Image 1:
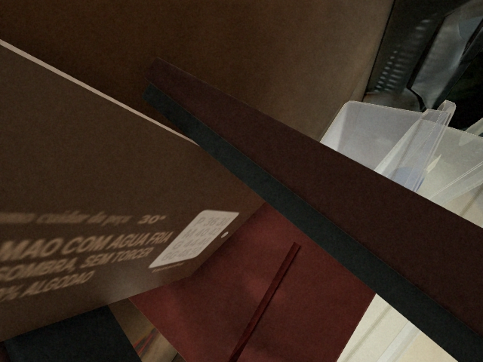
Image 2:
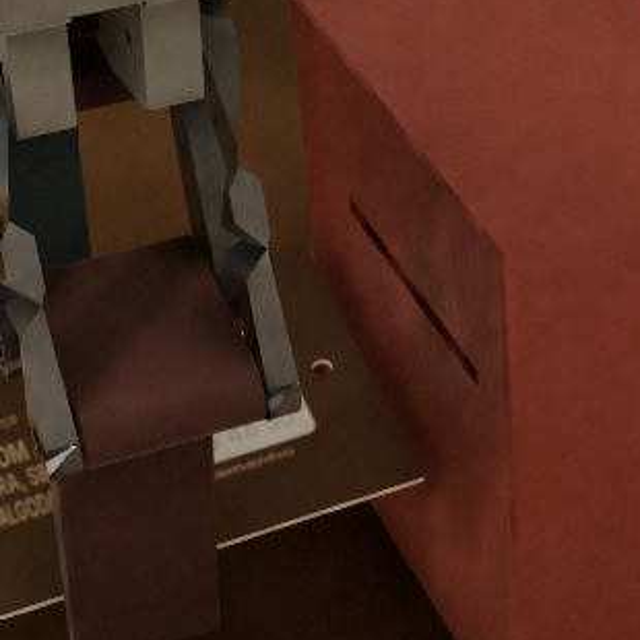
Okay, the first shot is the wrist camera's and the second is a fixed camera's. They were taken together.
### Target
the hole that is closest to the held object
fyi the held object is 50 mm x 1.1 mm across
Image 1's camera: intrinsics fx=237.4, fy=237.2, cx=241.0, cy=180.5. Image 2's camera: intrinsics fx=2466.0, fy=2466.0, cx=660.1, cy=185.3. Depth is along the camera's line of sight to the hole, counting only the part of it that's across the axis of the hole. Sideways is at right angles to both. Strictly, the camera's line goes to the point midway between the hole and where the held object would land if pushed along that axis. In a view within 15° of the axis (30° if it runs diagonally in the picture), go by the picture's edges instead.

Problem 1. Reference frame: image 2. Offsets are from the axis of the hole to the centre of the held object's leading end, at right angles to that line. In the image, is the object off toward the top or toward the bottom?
Bottom

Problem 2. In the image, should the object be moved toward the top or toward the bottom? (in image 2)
Top

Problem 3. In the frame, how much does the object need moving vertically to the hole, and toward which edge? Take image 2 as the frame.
8.4 mm, toward the top edge

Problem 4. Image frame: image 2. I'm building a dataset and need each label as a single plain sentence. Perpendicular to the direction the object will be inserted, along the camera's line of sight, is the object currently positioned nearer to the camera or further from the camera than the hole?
It is positioned further from the camera.

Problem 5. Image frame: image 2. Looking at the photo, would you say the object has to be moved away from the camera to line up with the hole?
No

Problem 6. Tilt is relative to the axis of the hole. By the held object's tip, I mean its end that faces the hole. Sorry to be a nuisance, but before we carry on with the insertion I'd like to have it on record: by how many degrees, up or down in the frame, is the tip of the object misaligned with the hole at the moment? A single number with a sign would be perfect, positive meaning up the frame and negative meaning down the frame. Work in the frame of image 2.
+2°

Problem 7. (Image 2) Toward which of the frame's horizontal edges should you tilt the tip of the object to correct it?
Toward the bottom edge
